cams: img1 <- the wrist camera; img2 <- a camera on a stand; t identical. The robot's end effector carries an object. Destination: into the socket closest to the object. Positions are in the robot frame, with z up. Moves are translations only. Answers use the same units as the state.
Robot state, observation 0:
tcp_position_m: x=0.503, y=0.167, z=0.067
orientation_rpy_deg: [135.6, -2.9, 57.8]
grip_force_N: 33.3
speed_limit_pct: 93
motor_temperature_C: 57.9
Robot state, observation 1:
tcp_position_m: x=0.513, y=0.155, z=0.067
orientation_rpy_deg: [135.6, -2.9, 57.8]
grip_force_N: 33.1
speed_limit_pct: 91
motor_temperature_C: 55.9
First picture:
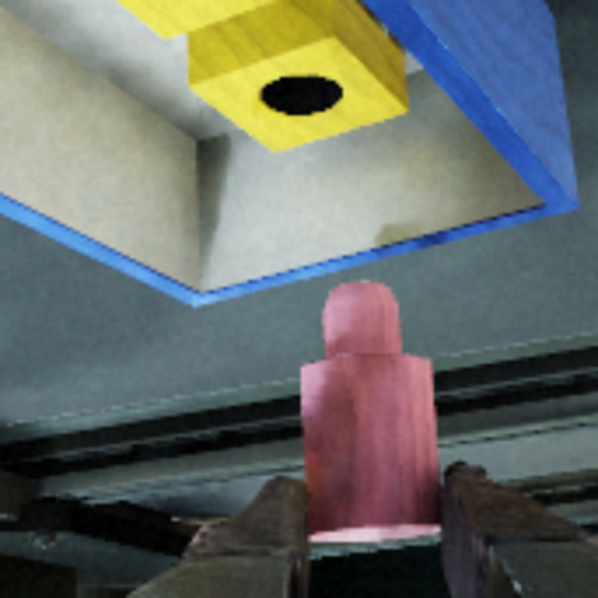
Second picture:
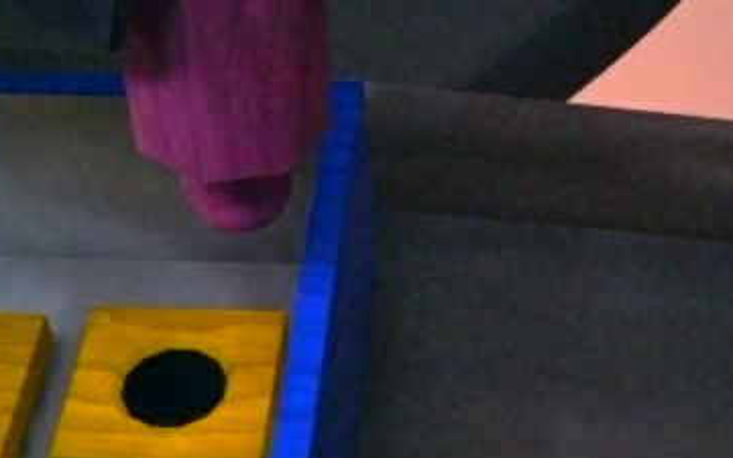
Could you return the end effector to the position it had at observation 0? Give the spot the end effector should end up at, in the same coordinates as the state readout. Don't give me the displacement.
x=0.503, y=0.167, z=0.067
